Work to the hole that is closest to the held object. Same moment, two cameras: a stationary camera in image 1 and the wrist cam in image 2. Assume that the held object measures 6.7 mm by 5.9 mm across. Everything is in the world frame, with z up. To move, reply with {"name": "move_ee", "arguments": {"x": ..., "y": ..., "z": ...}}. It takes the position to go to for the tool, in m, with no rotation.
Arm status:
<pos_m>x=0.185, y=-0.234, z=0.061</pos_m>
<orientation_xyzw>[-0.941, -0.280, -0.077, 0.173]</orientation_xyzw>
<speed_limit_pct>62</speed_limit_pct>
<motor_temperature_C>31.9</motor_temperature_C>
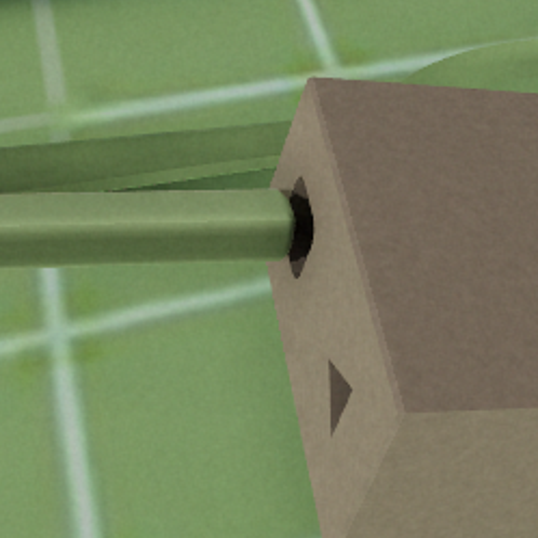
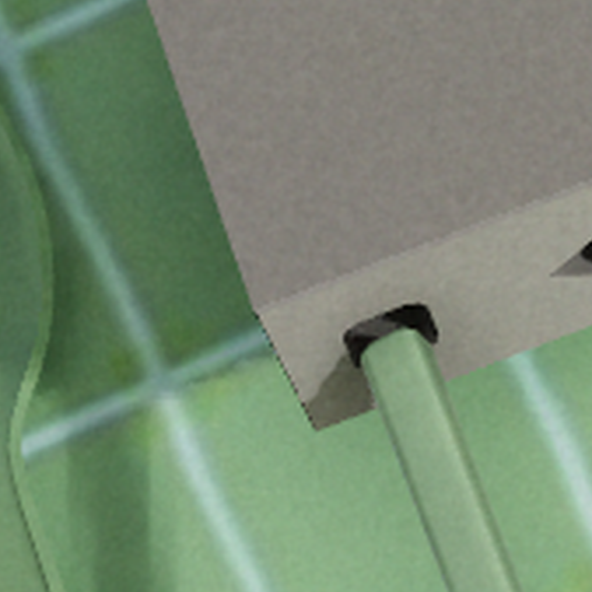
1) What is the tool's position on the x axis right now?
0.185
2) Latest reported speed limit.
62%
